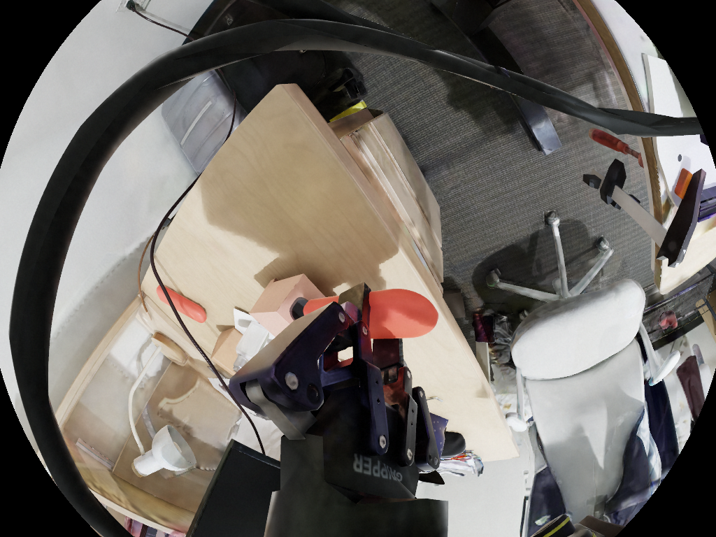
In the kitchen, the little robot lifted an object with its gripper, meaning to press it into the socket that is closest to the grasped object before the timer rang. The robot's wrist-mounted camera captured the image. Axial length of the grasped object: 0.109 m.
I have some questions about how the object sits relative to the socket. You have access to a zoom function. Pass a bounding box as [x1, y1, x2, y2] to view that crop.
[250, 190, 500, 440]
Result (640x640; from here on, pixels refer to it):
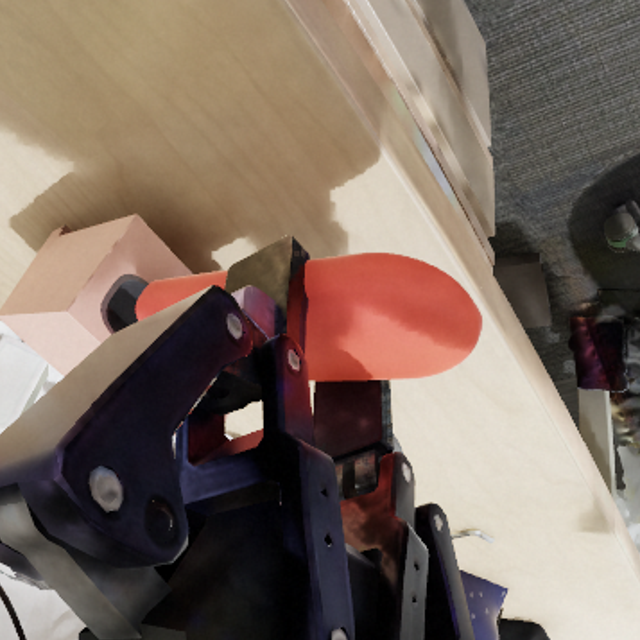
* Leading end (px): (181, 330)
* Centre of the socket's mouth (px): (156, 333)
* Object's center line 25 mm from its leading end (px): (229, 328)
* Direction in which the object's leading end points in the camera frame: [-0.70, 0.17, 0.69]
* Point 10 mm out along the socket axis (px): (173, 333)
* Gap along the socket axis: 13 mm
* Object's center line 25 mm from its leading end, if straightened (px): (230, 329)
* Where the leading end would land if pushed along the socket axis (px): (160, 331)

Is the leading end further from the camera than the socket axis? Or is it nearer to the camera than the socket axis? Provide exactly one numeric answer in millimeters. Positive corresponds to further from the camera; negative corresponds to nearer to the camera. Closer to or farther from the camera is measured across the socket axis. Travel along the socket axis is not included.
2

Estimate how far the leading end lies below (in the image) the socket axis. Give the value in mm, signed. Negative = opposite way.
-1

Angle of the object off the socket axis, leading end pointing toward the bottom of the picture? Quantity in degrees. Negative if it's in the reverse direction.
0
